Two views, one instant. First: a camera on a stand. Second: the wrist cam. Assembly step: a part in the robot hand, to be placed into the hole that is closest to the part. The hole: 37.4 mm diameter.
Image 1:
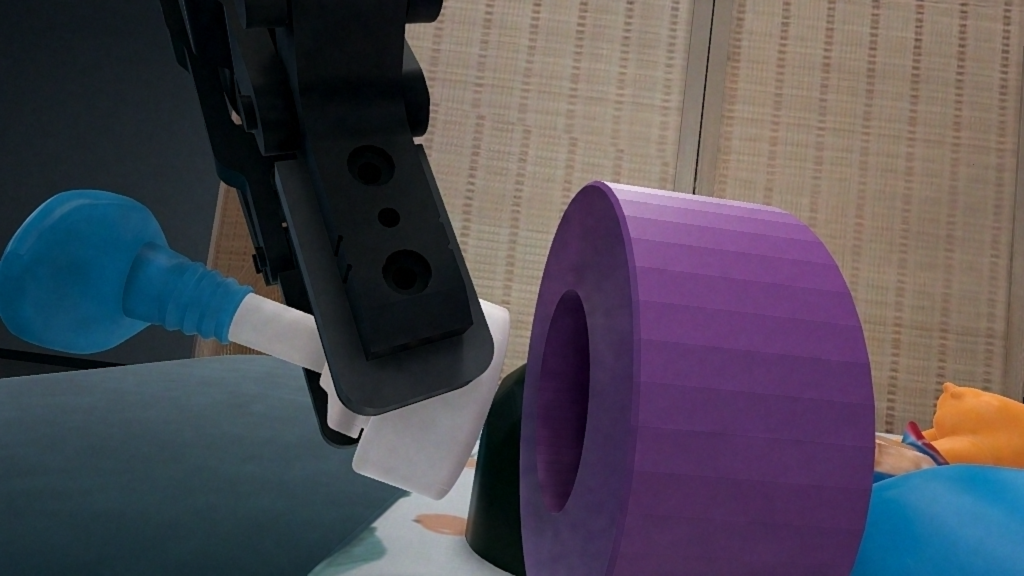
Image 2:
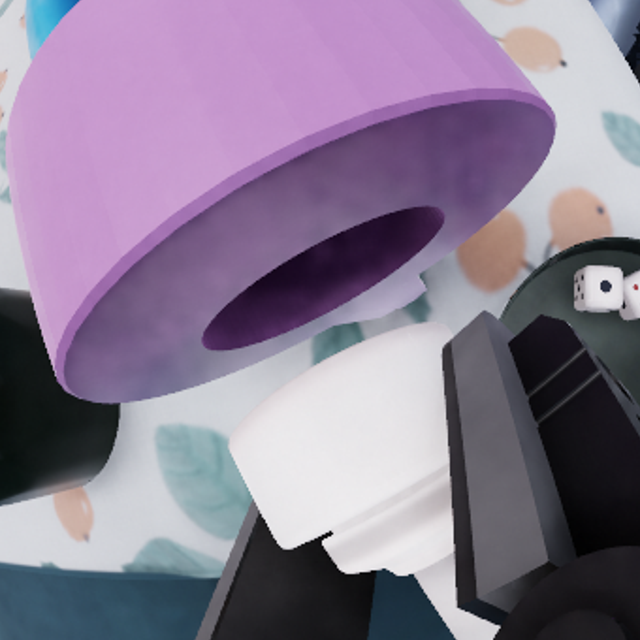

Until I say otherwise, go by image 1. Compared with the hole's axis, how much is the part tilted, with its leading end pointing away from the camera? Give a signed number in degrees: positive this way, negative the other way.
6
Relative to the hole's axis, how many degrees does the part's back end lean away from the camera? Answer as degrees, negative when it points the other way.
-6
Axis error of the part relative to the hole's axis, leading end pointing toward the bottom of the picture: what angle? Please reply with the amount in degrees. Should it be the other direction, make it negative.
14
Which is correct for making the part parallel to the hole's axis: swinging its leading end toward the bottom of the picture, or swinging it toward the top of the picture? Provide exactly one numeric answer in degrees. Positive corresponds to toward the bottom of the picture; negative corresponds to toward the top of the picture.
-14
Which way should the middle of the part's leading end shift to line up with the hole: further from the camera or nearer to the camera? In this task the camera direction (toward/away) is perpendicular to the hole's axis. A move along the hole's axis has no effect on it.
nearer
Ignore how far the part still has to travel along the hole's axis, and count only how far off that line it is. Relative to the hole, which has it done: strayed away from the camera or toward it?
away
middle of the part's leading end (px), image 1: [472, 401]
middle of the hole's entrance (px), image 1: [558, 396]
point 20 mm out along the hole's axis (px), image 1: [441, 385]
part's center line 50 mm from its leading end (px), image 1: [189, 298]
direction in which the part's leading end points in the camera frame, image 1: [0.91, 0.37, 0.17]
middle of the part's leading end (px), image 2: [343, 396]
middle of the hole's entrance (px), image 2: [327, 286]
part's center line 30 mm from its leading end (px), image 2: [456, 578]
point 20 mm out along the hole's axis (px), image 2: [400, 414]
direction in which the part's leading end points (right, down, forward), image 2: [-0.50, -0.75, 0.42]
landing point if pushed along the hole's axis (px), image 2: [296, 310]
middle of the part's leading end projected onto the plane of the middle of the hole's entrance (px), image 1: [549, 408]
